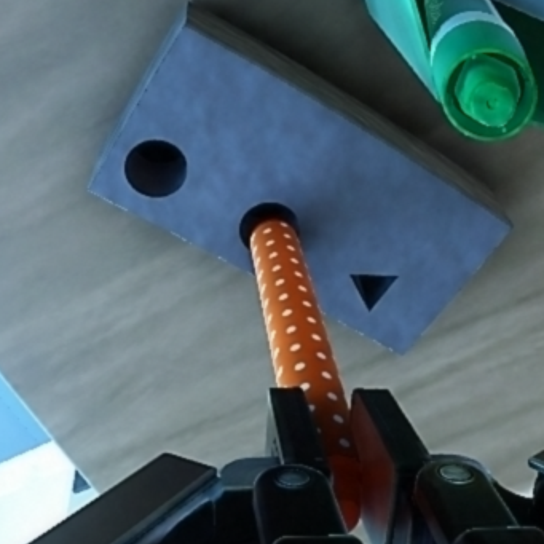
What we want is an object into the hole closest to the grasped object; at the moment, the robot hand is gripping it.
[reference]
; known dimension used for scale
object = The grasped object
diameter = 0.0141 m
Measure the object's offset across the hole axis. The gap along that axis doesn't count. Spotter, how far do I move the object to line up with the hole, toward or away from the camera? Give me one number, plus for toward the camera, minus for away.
+2.8 mm

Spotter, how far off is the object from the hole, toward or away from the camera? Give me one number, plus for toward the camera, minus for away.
-2.8 mm

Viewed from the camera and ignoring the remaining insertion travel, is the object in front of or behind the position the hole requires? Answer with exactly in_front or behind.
behind

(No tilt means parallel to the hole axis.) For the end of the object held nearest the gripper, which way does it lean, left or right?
right

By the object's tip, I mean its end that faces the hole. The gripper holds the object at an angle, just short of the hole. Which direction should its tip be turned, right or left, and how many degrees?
Right, 3 degrees
